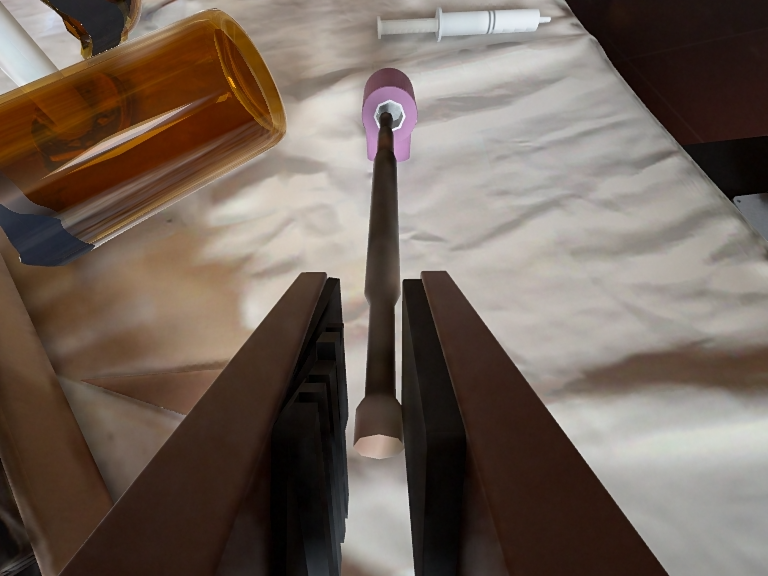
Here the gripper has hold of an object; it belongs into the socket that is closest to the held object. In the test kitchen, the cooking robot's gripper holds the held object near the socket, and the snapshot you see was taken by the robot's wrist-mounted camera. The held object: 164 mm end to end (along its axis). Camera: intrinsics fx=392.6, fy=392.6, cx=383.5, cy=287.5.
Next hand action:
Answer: It's lined up and straight, so guide it straight in.

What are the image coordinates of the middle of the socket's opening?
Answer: (389, 116)

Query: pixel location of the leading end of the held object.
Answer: (386, 118)

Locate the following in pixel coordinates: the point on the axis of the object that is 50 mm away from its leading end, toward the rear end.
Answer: (385, 163)

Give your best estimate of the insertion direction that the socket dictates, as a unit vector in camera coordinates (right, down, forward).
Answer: [-0.01, -0.68, 0.73]

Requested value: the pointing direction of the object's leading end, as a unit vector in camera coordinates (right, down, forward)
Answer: [0.01, -0.67, 0.74]

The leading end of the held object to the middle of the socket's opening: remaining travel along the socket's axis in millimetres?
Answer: 2.6 mm

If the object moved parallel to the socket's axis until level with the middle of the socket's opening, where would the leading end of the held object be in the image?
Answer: (386, 116)
